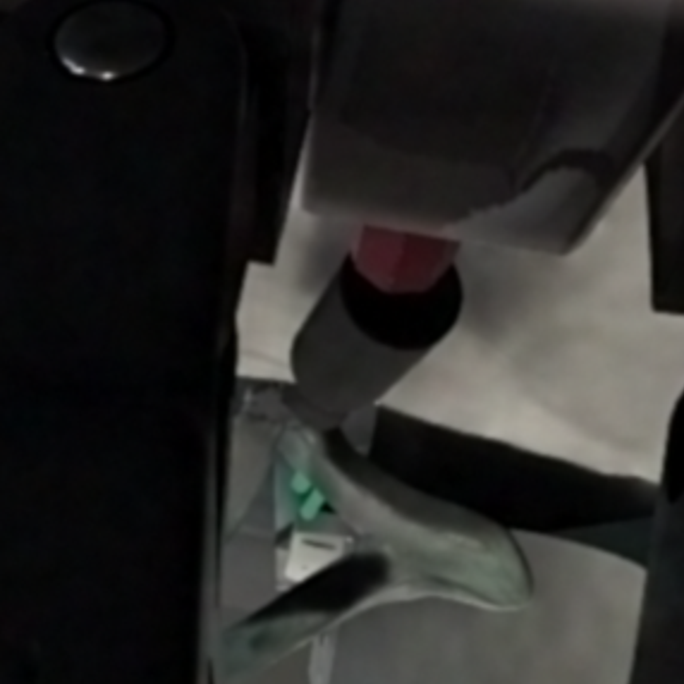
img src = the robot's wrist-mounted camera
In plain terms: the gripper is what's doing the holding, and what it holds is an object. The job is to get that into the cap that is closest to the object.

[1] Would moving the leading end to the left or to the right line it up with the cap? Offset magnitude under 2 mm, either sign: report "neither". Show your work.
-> Leading end at [401, 245], cap at [402, 288]
Gap along the axis ≈ 13.0 mm
Pushed straight in, it lands at [373, 281]
Its miss has a component of 28.8 px to the left
Scale that way ≈ 7.45 px/mm
Offset = 28.8 / 7.45 = 3.9 mm
So: right

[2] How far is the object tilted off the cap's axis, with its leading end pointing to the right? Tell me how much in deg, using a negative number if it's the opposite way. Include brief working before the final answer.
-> Leading end at [401, 245]
30 mm back along its center line: [443, 125]
If it were straight, that would be at [489, 129]
The difference has a component of 44.8 px to the left
At about 10.07 px/mm, that's 44.8 / 10.07 = 4.4 mm
Its back end leans asin(4.4 / 30) = 8° that way, so its leading end points to the right
So: 8

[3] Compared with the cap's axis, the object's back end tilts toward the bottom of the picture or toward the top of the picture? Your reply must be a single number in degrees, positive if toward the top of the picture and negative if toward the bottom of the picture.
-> 0

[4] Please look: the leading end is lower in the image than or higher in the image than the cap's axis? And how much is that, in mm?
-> higher, 0.6 mm
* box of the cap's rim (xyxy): [349, 237, 454, 340]
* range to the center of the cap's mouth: 15.3 cm
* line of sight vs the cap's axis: 26 deg
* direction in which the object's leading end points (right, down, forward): [-0.08, 0.28, 0.96]
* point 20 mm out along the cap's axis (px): [451, 230]
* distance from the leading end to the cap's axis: 3.9 mm
